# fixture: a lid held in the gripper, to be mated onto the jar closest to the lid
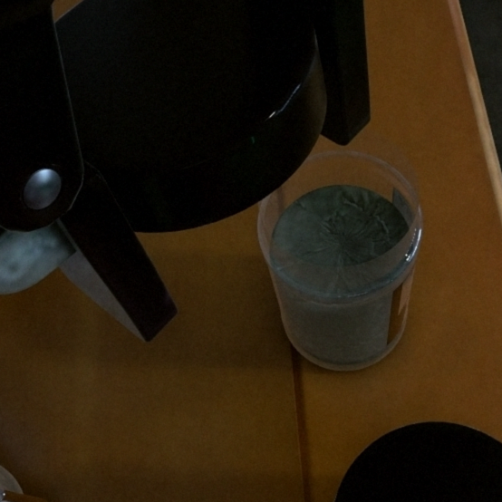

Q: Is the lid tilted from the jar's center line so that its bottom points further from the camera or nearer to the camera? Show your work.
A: If it were straight, the lid would be seen about 37° from end-on
It's seen about 49° from end-on
Its top leans 49 - 37 = 12° further from the camera, so its bottom points nearer to the camera
=> nearer
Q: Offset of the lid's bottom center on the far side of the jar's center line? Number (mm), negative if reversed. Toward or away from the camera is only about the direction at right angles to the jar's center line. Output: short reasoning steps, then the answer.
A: Bottom at (185, 118), jar at (338, 218)
Gap along the axis ≈ 78.7 mm
Pushed straight on, it lands at (252, 297)
Its miss has a component of 60.5 px nearer to the camera
Scale that way ≈ 3.52 px/mm
Offset = 60.5 / 3.52 = 17.2 mm
=> -17.2
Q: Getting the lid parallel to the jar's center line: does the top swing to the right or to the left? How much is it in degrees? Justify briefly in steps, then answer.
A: Bottom at (185, 118)
10 mm back along its center line: (165, 69)
If it were straight, that would be at (170, 78)
The difference has a component of 3.6 px to the left
At about 6.92 px/mm, that's 3.6 / 6.92 = 0.5 mm
Its top leans asin(0.5 / 10) = 3° that way, so its bottom points to the right
=> right, 3 degrees
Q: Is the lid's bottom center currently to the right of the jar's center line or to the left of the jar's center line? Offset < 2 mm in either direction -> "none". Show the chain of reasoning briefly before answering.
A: Bottom at (185, 118), jar at (338, 218)
Gap along the axis ≈ 78.7 mm
Pushed straight on, it lands at (252, 297)
Its miss has a component of 99.8 px to the left
Scale that way ≈ 3.86 px/mm
Offset = 99.8 / 3.86 = 25.9 mm
=> left
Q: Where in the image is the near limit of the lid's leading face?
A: (194, 229)
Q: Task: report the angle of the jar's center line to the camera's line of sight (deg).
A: 27 degrees
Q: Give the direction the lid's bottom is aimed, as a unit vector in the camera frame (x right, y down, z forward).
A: [0.18, 0.56, 0.81]
